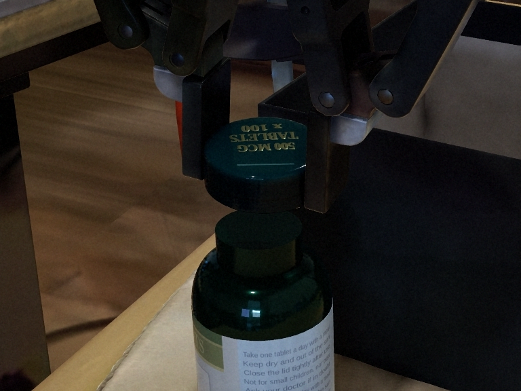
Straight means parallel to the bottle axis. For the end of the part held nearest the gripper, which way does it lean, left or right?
right
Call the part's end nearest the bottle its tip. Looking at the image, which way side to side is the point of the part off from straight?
Left
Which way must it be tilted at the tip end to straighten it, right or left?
right
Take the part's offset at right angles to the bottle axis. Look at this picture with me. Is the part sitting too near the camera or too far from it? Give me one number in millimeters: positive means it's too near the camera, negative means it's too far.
+12.2 mm
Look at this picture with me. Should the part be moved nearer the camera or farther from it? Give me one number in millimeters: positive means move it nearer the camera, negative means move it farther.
-12.2 mm
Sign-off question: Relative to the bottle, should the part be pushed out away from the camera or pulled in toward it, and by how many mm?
Out away from the camera, 12.2 mm
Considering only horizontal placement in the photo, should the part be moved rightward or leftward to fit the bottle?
It should be moved leftward.
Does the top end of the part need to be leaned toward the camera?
No
